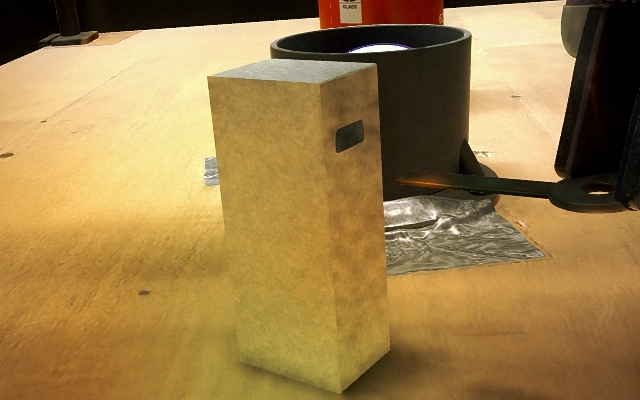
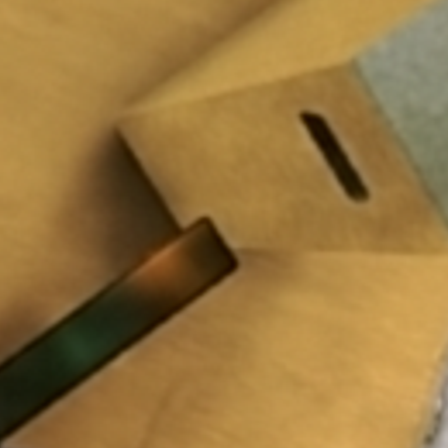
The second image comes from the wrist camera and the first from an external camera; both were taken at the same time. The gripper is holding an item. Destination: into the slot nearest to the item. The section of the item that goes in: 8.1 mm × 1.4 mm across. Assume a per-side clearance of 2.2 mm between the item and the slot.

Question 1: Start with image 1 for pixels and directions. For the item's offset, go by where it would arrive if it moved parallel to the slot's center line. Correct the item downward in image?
No

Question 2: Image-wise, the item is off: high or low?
Low

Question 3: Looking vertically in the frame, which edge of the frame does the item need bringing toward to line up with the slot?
The top edge

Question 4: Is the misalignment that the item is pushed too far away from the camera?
Yes

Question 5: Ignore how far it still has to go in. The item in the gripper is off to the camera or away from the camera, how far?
Away from the camera, 5.7 mm.

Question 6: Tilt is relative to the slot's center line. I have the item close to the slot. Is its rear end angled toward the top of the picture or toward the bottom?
Top

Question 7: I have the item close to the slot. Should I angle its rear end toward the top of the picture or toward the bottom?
Bottom
